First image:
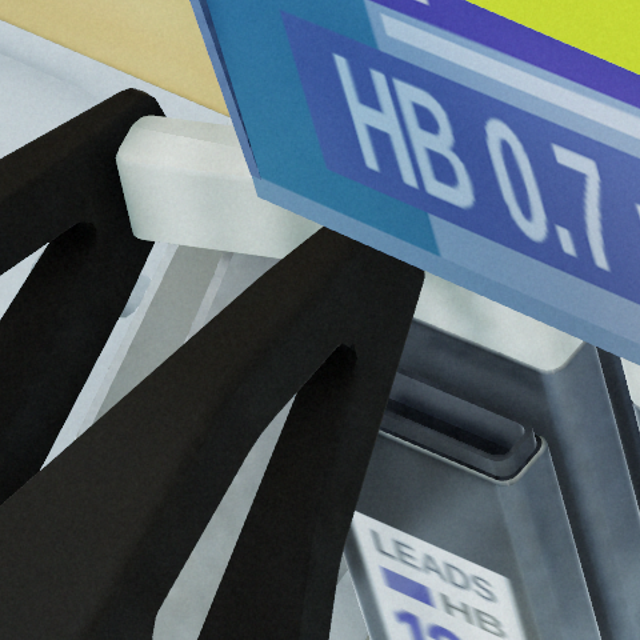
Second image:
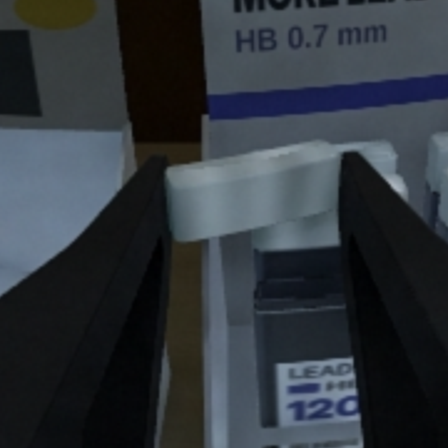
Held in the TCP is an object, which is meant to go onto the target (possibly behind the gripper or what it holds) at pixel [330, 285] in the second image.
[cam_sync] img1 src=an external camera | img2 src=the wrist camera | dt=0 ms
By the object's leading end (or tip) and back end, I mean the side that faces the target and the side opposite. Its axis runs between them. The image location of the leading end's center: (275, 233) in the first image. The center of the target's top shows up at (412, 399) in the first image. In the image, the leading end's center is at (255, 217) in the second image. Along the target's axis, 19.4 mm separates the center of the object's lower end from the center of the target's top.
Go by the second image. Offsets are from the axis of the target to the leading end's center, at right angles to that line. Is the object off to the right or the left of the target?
It's off to the left.

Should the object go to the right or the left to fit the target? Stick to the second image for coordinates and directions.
It should go to the right.

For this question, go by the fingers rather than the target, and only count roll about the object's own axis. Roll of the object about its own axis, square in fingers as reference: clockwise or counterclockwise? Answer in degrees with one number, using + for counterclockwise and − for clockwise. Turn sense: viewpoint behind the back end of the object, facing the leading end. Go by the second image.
20

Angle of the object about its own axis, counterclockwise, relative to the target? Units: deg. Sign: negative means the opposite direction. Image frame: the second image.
18

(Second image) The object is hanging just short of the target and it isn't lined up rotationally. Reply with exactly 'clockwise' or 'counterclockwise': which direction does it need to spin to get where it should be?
clockwise

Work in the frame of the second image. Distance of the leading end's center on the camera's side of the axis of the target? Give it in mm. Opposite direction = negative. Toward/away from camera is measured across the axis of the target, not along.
1

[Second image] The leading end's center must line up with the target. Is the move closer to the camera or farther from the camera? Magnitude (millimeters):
Farther, 1 mm

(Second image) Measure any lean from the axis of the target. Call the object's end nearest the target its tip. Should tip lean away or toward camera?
away

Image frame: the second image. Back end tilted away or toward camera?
away
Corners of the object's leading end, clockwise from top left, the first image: (155, 191), (424, 227), (399, 277), (128, 240)
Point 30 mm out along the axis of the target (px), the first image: (357, 209)
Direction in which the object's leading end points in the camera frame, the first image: [0.12, 0.75, 0.65]
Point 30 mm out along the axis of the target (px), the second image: (335, 166)
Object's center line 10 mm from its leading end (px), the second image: (254, 171)
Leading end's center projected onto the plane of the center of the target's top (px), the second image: (258, 289)
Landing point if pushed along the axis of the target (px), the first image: (312, 354)
